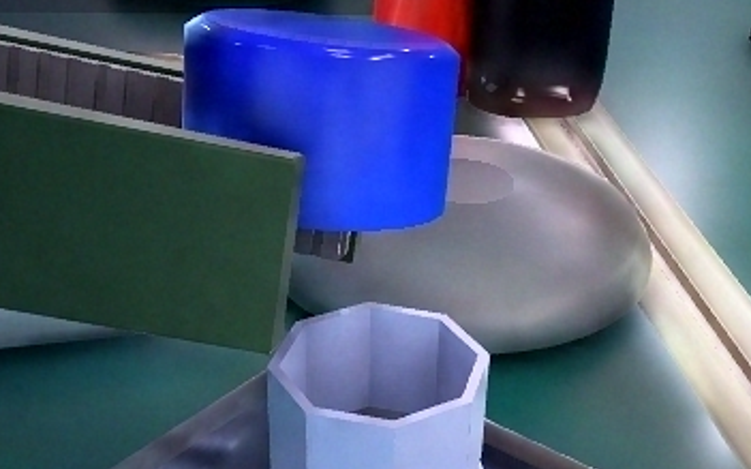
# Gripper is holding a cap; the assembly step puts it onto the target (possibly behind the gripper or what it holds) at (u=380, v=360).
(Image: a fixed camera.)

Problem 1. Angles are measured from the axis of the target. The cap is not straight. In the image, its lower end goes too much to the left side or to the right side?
left

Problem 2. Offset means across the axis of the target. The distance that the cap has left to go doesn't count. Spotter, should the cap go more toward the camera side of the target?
Yes

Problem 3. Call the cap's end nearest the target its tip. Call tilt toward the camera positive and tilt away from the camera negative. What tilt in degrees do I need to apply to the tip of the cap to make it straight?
-13°

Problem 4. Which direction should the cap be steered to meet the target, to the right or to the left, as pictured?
It should be steered to the right.
